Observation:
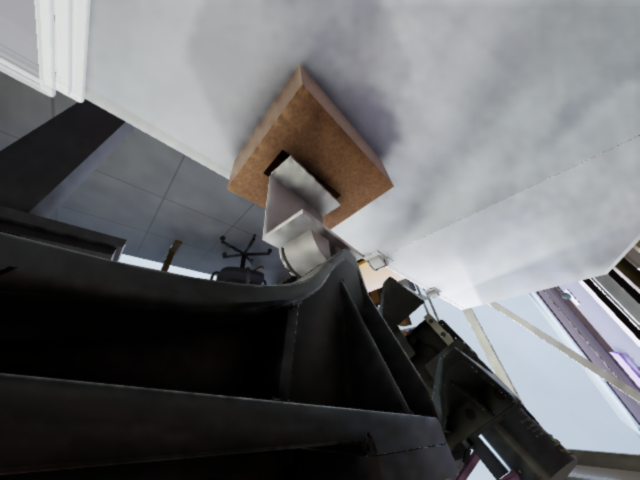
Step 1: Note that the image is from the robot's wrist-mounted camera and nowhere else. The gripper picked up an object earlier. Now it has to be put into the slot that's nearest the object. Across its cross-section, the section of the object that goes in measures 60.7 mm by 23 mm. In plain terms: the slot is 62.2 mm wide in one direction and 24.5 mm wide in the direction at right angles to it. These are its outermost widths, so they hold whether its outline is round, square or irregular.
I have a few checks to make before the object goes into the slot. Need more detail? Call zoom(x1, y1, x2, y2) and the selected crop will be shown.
zoom(230, 60, 430, 260)
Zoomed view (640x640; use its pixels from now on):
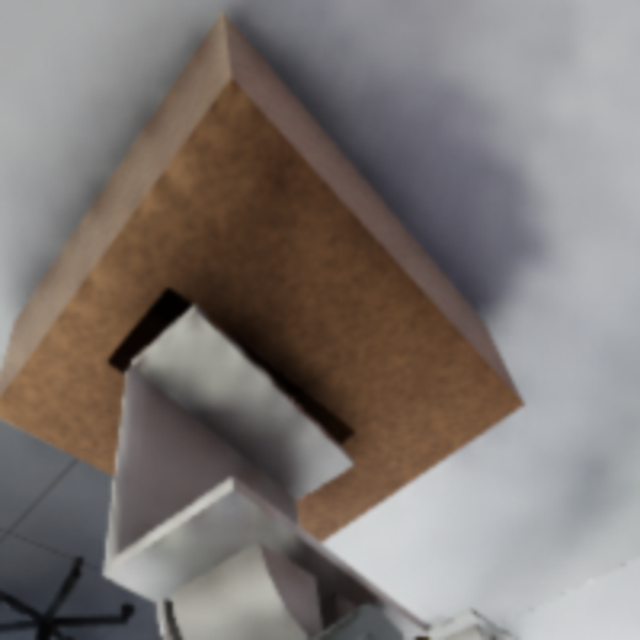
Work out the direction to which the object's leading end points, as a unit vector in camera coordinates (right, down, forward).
[-0.09, -0.80, 0.59]
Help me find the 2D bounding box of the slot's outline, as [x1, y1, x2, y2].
[105, 285, 356, 481]
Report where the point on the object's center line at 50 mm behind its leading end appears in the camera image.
(263, 575)
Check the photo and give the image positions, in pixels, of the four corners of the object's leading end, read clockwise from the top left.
(124, 365), (195, 301), (354, 457), (289, 498)
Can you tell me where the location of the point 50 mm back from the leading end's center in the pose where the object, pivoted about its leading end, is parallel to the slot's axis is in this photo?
(266, 577)
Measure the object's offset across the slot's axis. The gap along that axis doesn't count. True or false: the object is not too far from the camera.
False
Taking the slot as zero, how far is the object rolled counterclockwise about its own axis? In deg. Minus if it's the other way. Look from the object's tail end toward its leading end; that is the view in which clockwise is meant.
-6
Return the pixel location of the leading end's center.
(250, 415)
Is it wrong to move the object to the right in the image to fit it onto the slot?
Yes
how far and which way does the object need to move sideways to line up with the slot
2 mm left
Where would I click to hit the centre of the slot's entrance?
(241, 400)
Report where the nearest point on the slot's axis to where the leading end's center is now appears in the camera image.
(242, 409)
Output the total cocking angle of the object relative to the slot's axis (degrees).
1 degree
